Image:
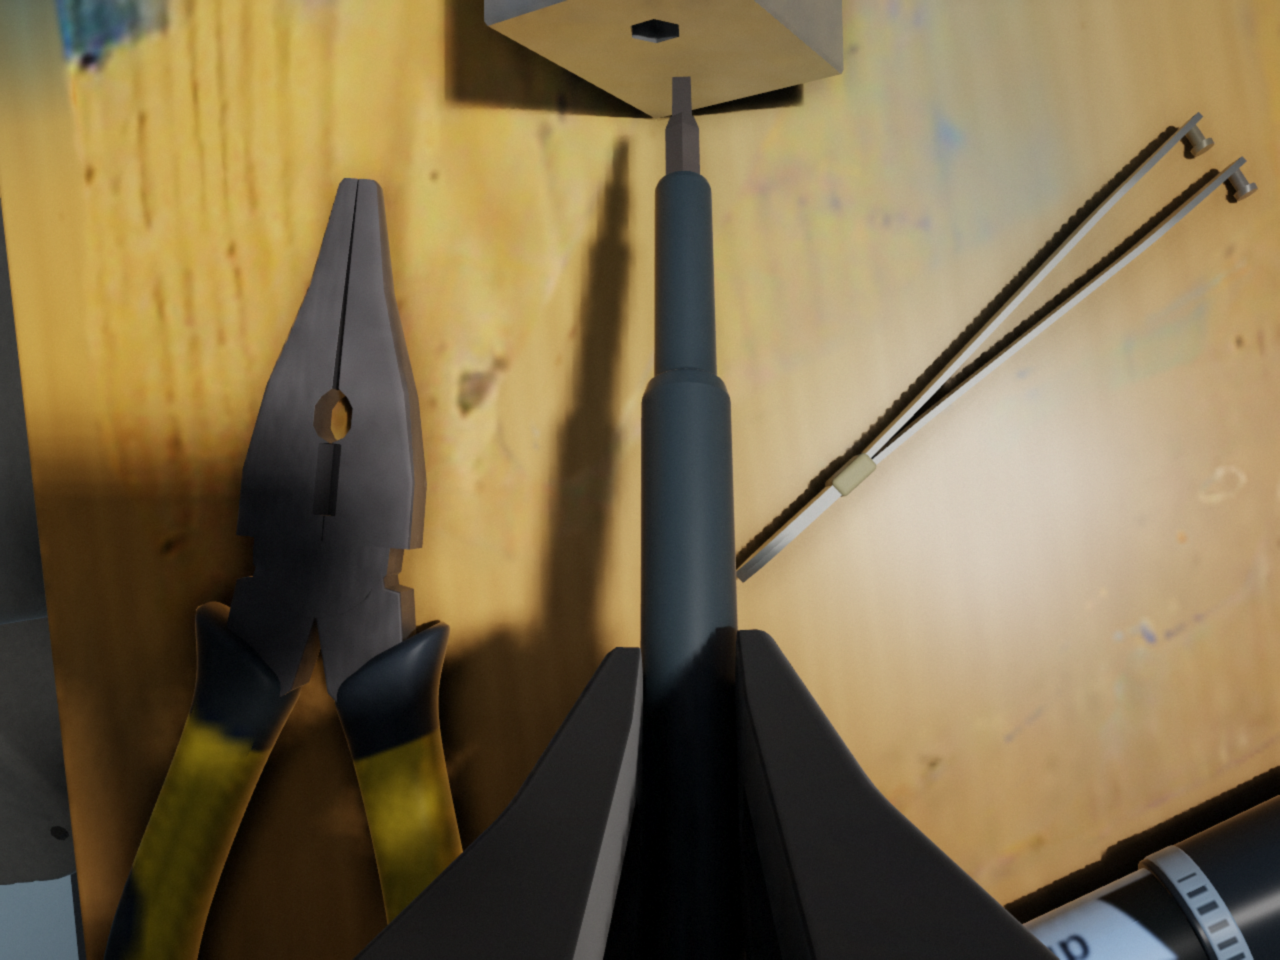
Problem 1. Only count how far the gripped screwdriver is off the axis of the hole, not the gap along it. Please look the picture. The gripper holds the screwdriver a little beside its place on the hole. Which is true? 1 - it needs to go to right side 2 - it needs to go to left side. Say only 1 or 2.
2

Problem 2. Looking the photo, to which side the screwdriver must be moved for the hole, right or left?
Left

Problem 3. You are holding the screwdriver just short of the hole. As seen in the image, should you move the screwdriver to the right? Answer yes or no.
No

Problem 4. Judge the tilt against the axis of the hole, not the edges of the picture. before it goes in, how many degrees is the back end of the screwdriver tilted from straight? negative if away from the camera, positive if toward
+21°

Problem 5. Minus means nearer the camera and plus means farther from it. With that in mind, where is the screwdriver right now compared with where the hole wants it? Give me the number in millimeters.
+2.7 mm

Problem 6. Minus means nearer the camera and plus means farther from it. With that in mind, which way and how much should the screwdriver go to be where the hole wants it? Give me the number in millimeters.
-2.7 mm

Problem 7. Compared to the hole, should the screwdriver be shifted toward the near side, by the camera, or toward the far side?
Toward the near side, 2.7 mm.
